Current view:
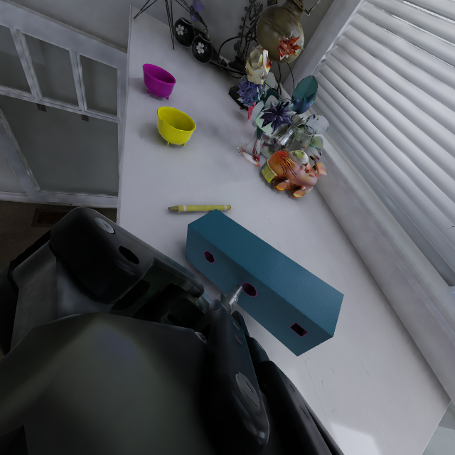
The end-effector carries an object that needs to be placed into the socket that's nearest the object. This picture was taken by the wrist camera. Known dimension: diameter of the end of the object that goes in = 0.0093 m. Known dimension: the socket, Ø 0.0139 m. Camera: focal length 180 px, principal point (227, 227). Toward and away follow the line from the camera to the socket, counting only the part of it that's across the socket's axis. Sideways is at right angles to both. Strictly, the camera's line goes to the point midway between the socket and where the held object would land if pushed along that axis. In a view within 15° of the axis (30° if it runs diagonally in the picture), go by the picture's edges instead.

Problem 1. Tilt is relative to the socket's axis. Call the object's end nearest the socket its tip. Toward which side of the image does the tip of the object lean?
Left

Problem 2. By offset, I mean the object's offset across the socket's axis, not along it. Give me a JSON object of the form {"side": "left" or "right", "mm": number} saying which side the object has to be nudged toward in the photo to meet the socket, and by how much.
{"side": "right", "mm": 7}

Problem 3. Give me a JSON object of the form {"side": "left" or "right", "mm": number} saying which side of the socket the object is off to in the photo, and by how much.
{"side": "left", "mm": 7}
